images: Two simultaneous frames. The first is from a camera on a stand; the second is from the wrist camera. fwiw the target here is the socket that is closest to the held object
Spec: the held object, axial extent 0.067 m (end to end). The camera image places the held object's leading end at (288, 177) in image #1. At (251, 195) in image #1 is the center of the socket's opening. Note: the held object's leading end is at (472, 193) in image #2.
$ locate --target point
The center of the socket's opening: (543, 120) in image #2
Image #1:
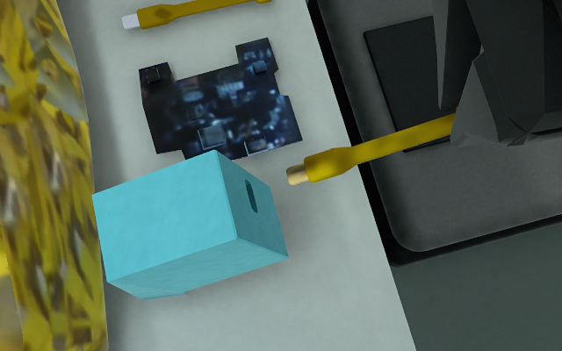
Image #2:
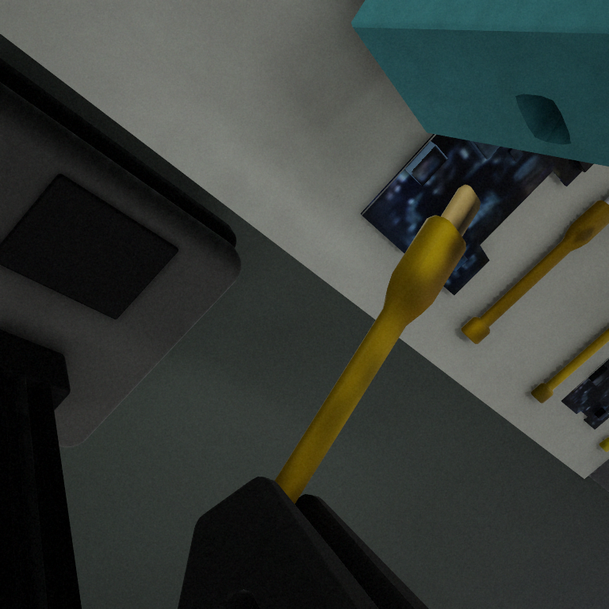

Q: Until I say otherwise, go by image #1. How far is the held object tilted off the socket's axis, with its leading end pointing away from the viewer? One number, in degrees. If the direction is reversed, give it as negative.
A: 0
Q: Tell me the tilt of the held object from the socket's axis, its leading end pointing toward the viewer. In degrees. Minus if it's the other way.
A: 0
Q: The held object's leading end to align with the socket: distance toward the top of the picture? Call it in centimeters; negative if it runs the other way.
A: -0.19
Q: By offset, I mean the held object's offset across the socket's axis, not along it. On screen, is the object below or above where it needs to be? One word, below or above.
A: above
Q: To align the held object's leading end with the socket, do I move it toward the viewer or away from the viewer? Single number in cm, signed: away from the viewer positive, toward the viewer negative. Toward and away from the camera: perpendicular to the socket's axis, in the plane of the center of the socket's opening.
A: -0.81
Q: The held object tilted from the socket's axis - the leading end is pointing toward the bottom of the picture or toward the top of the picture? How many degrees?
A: up, 1 degree
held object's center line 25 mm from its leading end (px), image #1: (357, 154)
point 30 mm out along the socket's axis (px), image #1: (335, 166)
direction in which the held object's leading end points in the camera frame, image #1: [-0.93, 0.30, 0.22]
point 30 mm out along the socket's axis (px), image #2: (440, 289)
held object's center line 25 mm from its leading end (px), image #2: (391, 322)
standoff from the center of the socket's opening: 1.23 cm
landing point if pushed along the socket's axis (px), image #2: (510, 130)
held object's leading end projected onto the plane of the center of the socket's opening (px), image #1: (255, 188)
